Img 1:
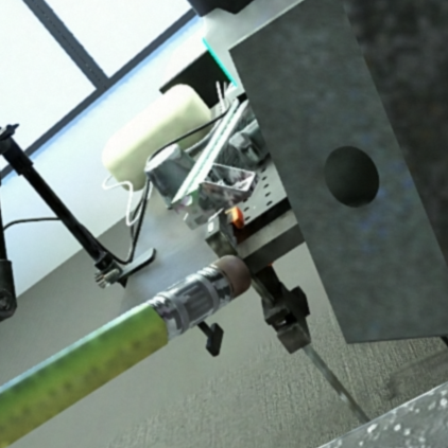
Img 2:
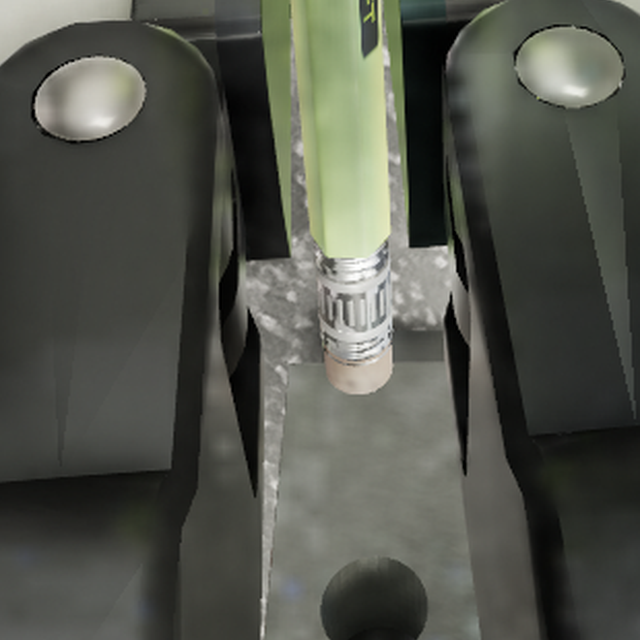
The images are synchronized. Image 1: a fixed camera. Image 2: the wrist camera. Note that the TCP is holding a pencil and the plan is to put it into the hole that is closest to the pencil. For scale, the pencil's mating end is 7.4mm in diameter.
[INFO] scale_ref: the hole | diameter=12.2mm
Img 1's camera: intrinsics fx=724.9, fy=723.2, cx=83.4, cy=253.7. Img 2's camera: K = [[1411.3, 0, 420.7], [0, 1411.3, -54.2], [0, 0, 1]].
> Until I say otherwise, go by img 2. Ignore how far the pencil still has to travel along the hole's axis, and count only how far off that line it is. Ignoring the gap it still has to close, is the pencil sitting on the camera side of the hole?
No
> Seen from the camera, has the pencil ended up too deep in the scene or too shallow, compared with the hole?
Too deep
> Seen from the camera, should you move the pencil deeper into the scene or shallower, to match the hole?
Shallower
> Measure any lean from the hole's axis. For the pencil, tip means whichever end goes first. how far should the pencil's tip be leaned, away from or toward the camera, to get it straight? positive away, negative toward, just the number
+4°
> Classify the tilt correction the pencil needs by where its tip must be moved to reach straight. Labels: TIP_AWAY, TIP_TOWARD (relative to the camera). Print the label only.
TIP_AWAY
